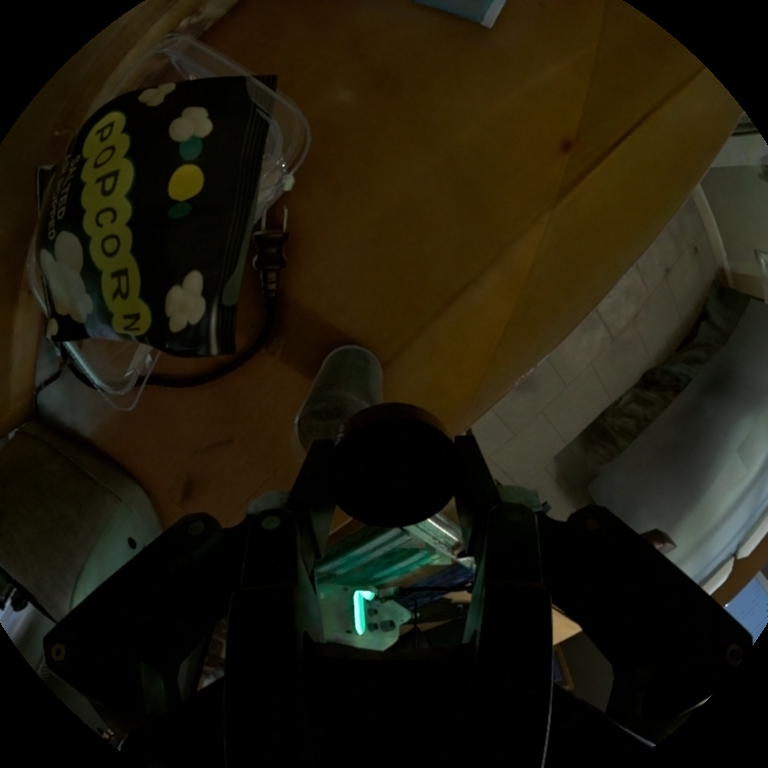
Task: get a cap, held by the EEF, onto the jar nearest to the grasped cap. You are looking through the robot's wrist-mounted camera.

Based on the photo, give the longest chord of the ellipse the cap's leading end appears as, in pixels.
124 px
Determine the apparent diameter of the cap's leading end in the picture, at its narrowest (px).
104 px
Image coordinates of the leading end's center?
(392, 459)
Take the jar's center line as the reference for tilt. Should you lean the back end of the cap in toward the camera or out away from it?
away
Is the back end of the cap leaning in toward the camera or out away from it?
toward
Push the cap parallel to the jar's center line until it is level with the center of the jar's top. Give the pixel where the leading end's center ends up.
(390, 420)
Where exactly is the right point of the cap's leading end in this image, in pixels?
(452, 463)
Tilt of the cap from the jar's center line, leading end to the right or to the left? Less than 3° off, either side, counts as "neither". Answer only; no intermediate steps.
neither
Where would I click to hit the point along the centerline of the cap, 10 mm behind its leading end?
(394, 475)
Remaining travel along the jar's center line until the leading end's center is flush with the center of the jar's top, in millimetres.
29.1 mm
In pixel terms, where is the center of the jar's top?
(337, 437)
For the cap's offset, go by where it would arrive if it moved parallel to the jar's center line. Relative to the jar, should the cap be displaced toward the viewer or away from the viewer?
Away from the viewer
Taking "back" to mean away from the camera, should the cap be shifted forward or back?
back
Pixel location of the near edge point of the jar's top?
(339, 400)
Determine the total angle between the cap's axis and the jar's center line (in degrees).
5°
